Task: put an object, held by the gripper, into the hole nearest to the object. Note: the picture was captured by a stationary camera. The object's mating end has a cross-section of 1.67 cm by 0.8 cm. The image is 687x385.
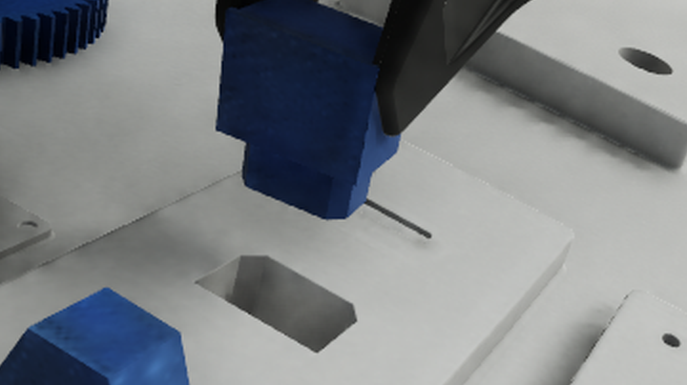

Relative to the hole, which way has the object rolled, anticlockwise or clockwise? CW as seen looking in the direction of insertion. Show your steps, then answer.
Across its lower end, its midline runs from [249, 170] to [353, 213]
Matched to the hole, that would run from [252, 168] to [350, 216]
So it's rolled about 5° anticlockwise
Answer: anticlockwise

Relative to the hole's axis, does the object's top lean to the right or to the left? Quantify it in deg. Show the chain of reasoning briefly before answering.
Lower end at [300, 191]
20 mm back along its center line: [320, 65]
If it were straight, that would be at [330, 67]
The difference has a component of 10.1 px to the left
At about 8.0 px/mm, that's 10.1 / 8.0 = 1.3 mm
Its top leans asin(1.3 / 20) = 4° that way, so its lower end points to the right
Answer: left, 4°

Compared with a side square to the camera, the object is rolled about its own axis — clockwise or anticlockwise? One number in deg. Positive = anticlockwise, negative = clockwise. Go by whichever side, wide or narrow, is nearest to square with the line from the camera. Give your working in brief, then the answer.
Across its lower end, its midline runs from [249, 170] to [353, 213]
Square to the camera, that would run from [238, 183] to [360, 199]
So it's rolled about 27° clockwise
Answer: -27

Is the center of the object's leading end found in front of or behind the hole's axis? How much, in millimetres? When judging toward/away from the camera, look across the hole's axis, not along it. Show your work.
Lower end at [300, 191], hole at [283, 297]
Gap along the axis ≈ 11.6 mm
Pushed straight in, it lands at [285, 256]
Its miss has a component of 40.9 px away from the viewer
Scale that way ≈ 4.41 px/mm
Offset = 40.9 / 4.41 = 9.3 mm
Answer: behind, 9.3 mm
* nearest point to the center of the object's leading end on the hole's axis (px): [299, 230]
